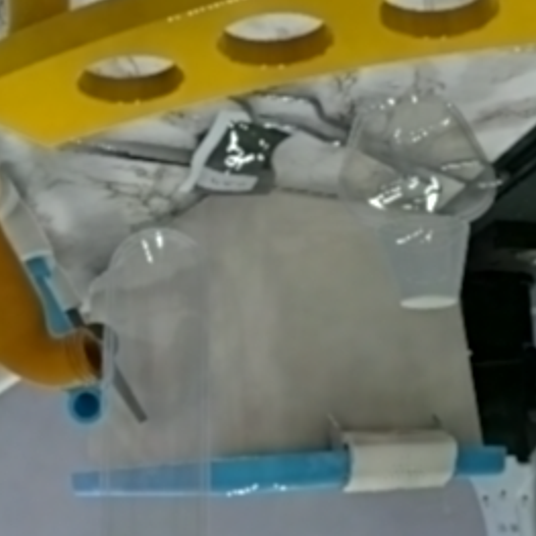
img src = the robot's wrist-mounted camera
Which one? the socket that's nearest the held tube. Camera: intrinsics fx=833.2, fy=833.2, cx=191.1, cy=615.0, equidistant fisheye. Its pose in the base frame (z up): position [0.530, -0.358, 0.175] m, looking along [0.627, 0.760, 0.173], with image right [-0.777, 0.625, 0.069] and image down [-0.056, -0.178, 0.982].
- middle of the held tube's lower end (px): [160, 233]
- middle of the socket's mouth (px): [130, 81]
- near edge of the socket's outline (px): [128, 57]
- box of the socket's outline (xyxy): [76, 57, 183, 103]
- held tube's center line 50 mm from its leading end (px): [154, 483]
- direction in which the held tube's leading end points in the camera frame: [0.01, -1.00, 0.03]
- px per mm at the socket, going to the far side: 2.1
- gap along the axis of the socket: 36.1 mm
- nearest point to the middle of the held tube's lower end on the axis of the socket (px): [140, 239]
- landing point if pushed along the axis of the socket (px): [149, 72]

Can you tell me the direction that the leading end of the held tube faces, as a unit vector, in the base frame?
[0.07, 0.21, -0.98]

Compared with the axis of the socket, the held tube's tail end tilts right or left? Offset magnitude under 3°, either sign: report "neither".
left

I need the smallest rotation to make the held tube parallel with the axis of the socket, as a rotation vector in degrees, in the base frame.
[-12, 4, 0]

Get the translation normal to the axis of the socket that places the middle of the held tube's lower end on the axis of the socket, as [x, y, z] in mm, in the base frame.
[5.1, 0.1, 0.0]

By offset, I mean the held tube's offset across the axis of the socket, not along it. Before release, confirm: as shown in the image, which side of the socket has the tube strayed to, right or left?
Right

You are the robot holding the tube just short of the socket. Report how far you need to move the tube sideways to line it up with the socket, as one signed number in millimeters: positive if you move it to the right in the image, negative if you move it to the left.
-3.8 mm

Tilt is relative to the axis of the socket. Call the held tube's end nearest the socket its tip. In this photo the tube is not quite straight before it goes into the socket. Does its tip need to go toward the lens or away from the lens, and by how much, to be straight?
Toward the lens, 12°

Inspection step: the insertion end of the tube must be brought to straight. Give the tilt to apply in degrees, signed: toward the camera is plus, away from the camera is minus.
12°
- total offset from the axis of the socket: 5.1 mm
